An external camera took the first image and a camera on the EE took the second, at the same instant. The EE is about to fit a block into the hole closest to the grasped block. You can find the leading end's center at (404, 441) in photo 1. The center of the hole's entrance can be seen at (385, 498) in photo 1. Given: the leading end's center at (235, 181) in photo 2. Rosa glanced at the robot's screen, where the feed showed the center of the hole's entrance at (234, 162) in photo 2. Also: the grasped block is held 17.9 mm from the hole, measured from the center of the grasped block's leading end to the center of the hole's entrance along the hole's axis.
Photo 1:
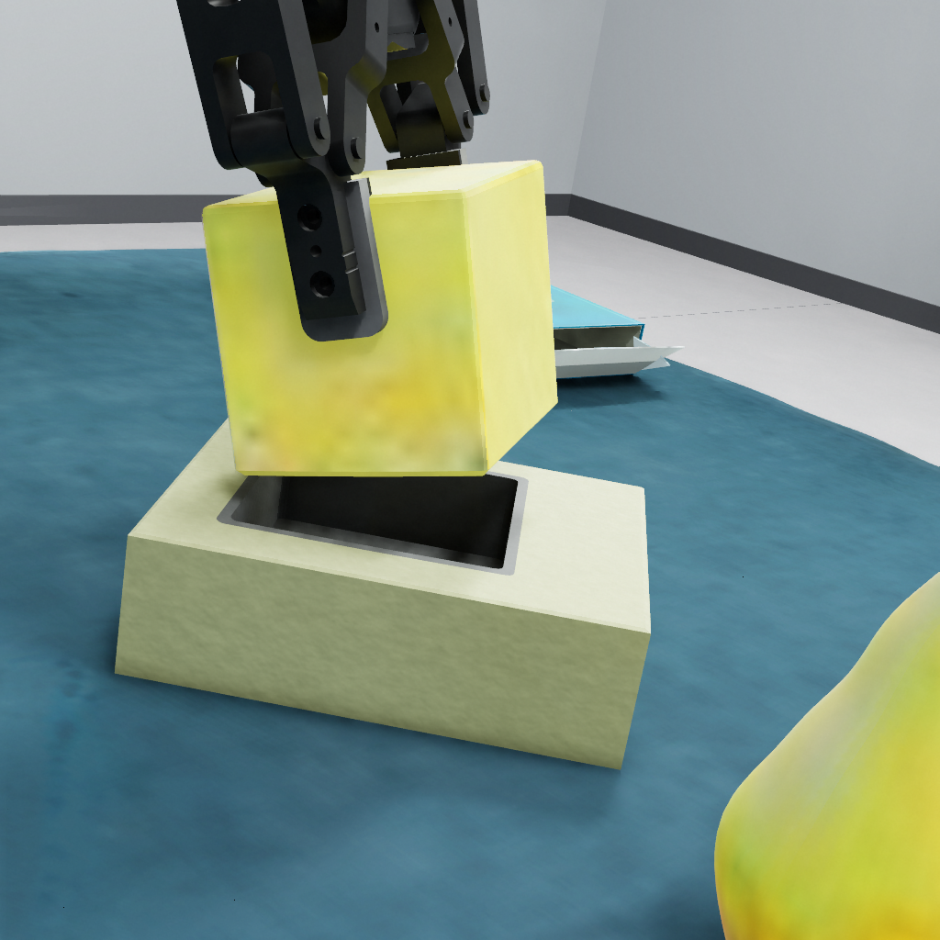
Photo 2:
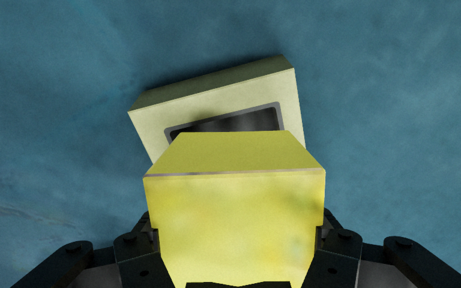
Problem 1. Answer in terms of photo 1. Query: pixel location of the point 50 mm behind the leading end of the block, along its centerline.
(385, 260)
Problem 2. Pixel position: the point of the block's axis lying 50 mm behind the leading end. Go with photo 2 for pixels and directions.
(236, 221)
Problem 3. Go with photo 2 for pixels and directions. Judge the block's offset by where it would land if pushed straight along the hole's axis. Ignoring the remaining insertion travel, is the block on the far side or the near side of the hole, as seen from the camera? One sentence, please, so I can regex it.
It is on the far side.
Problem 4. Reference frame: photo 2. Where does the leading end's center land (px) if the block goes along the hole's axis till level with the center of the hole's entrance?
(234, 166)
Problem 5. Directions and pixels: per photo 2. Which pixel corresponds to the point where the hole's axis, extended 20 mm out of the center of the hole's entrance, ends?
(235, 179)
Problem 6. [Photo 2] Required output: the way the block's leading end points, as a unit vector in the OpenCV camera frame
[0.01, -0.27, 0.96]
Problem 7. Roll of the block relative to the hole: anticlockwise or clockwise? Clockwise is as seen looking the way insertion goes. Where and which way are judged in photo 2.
Clockwise
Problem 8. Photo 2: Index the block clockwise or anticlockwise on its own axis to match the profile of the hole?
Anticlockwise
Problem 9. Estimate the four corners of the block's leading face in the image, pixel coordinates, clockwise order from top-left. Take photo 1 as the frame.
(234, 477), (339, 410), (559, 407), (485, 478)
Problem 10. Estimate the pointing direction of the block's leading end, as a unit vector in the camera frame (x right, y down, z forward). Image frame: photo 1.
[0.09, 0.96, 0.27]
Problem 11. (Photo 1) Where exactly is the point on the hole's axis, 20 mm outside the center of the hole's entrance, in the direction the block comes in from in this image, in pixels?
(395, 431)
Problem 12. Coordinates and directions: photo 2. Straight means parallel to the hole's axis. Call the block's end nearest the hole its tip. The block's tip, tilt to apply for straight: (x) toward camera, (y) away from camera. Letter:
x
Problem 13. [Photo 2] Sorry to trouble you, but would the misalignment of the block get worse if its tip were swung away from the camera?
Yes
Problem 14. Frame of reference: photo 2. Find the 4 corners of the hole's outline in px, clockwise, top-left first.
(168, 131), (275, 105), (291, 189), (201, 208)
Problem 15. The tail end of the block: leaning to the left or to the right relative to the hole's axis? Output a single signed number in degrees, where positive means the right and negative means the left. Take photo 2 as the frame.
-1
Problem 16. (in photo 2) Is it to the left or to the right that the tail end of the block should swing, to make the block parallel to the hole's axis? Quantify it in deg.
Right, 1°
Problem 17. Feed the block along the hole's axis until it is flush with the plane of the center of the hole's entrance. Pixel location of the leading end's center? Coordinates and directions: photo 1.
(395, 501)
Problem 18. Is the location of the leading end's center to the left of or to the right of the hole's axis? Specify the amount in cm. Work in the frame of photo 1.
Right, 0.3 cm
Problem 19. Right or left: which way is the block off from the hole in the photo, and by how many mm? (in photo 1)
Right, 3 mm
